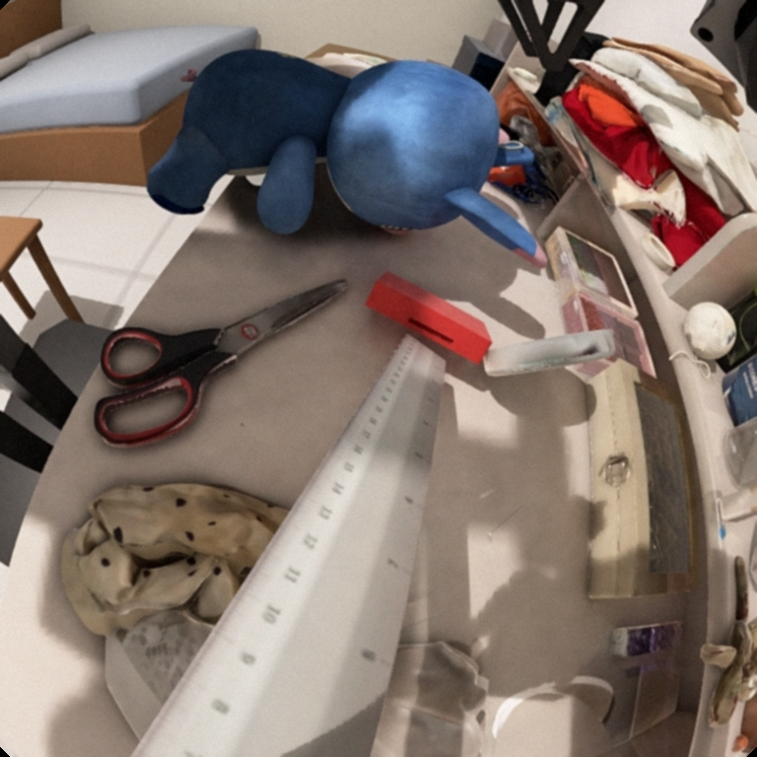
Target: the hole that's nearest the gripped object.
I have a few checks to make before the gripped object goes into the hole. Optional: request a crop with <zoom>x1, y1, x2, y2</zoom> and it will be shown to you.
<zoom>320, 310, 500, 490</zoom>
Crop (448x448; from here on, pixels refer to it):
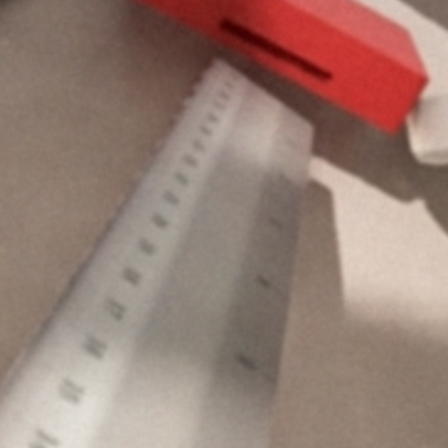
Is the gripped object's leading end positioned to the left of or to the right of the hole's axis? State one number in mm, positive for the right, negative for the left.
-2.4
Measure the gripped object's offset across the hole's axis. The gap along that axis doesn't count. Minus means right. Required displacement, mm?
-2.4 mm
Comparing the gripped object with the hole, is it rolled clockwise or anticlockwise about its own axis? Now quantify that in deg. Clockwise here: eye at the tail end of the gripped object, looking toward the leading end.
7° clockwise
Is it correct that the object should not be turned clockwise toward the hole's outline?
Yes
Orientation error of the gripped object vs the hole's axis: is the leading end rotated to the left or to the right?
Right
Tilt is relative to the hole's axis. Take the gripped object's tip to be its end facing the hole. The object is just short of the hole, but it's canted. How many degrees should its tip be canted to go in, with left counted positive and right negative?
+3°
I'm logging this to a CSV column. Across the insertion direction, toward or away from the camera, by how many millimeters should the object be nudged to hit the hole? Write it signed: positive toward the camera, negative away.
12.0
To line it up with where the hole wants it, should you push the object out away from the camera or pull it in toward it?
Pull in
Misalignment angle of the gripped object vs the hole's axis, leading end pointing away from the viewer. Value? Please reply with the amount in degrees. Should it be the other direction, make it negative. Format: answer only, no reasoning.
4
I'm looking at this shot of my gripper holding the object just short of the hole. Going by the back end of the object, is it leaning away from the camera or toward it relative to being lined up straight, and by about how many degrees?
Toward the camera, 4°
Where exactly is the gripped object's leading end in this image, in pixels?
[263, 94]
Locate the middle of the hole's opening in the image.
[276, 50]
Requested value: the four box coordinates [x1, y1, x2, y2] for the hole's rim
[217, 16, 333, 85]
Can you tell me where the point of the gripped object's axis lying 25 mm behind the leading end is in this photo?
[254, 120]
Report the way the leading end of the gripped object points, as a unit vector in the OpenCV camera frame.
[0.21, -0.33, 0.92]
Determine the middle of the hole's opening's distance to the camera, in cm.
24.5 cm
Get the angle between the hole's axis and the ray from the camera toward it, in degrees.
16
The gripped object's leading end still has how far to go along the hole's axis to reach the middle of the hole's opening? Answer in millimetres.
2.1 mm
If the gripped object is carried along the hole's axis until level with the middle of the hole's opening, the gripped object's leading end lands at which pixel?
[263, 92]
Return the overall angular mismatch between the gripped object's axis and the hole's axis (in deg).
5
